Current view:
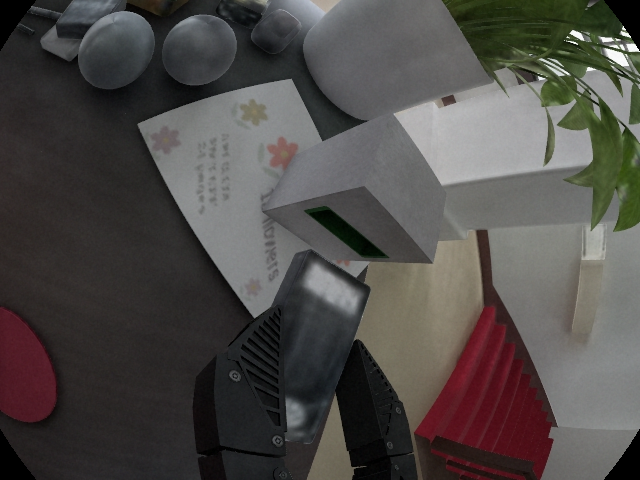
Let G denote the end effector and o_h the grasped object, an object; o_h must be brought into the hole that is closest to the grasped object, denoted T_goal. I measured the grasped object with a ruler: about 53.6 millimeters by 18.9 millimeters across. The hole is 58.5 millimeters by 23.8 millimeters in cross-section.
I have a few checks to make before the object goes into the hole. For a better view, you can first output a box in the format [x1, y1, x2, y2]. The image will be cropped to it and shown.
[240, 160, 490, 410]
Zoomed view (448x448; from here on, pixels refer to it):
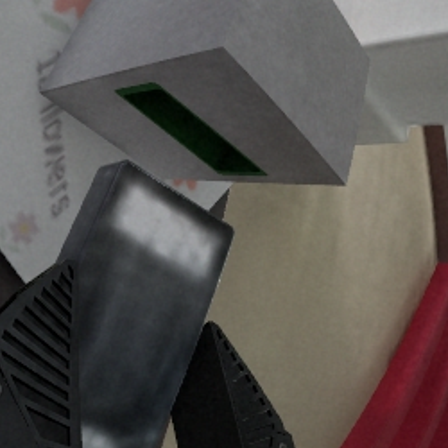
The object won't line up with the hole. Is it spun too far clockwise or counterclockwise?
It's spun 8.1° too far counterclockwise.
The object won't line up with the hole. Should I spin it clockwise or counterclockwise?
Spin it 8.1° clockwise.
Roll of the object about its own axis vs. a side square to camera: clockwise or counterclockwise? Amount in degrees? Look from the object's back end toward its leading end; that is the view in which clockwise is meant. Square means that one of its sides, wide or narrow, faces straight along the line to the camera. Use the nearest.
33.0 degrees clockwise
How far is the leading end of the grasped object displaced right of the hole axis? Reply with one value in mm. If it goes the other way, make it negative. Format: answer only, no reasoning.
-0.1
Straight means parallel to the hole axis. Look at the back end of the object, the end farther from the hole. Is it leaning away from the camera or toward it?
Toward it
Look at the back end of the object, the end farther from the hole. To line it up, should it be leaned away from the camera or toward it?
Away
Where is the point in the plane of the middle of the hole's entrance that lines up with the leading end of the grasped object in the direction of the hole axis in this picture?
(195, 135)
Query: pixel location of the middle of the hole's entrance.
(195, 135)
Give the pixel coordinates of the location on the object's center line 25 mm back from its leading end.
(146, 260)
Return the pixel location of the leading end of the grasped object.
(171, 196)
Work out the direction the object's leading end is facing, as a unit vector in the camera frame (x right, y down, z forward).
[0.36, -0.83, 0.42]
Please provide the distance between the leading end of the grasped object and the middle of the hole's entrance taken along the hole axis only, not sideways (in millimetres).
25.3
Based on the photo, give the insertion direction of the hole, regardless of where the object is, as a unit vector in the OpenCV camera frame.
[0.37, -0.87, 0.33]
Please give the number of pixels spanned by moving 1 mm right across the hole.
2.7
